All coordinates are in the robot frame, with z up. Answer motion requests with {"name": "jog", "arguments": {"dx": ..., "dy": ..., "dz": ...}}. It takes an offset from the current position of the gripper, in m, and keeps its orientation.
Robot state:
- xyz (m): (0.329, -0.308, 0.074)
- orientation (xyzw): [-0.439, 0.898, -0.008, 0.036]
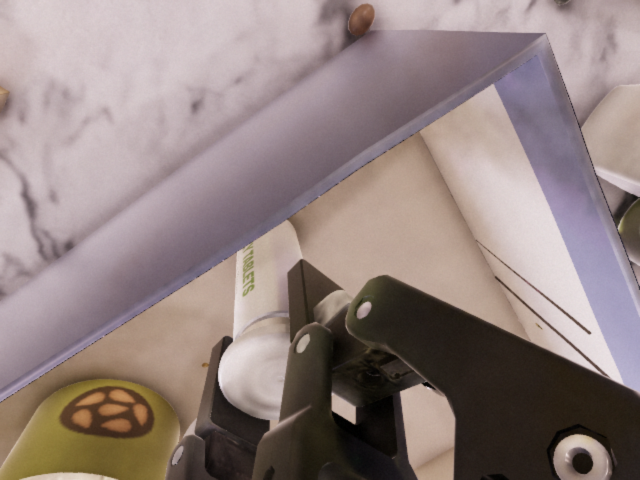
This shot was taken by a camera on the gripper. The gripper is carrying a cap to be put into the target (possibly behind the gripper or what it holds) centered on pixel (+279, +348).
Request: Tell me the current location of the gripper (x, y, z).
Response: (0.329, -0.308, 0.074)

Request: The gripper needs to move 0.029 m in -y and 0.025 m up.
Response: {"name": "jog", "arguments": {"dx": 0.000, "dy": -0.029, "dz": 0.025}}

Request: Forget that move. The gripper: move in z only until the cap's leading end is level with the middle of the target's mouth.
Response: {"name": "jog", "arguments": {"dx": 0.000, "dy": 0.000, "dz": -0.006}}
